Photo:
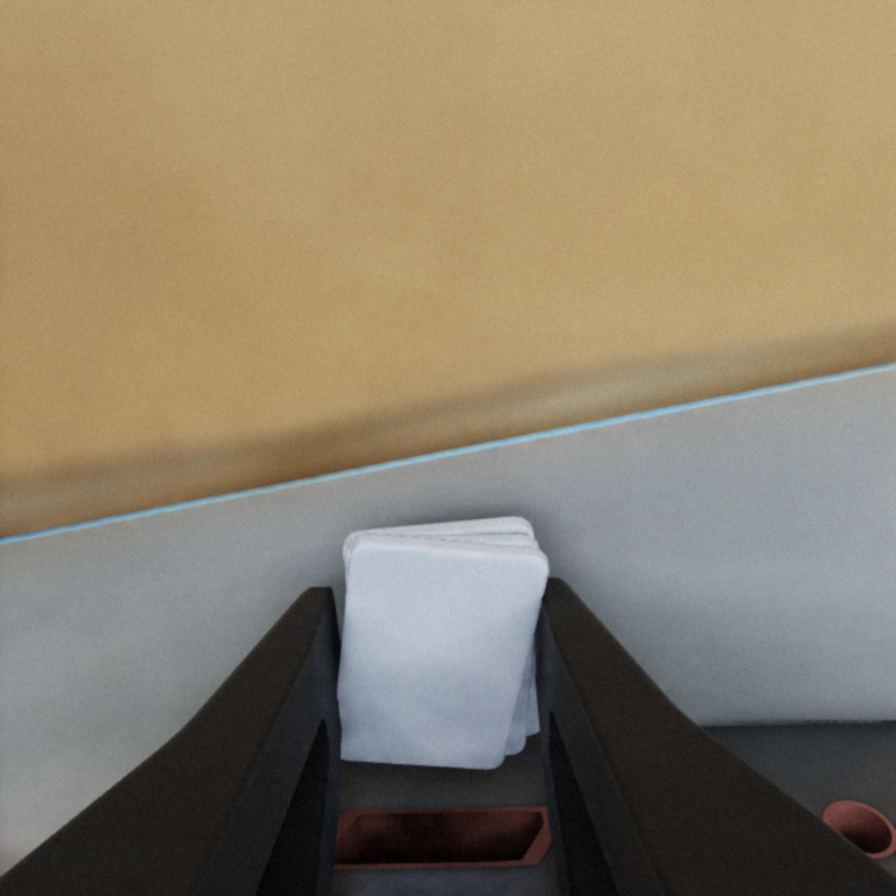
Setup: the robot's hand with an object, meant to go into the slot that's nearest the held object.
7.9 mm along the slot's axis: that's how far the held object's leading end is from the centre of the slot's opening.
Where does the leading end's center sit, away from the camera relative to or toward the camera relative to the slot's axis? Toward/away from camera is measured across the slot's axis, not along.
away
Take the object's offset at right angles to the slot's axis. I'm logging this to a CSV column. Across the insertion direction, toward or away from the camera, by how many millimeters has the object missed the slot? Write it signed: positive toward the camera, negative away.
-5.9
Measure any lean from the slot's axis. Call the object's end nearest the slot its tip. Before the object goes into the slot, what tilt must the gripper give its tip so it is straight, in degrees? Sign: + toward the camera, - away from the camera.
+5°
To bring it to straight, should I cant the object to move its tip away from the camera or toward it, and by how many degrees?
Tip toward the camera, 5°
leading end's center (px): (440, 754)
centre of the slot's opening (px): (438, 837)
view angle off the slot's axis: 40°
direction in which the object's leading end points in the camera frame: [-0.01, 0.85, 0.52]
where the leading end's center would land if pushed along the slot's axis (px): (440, 799)
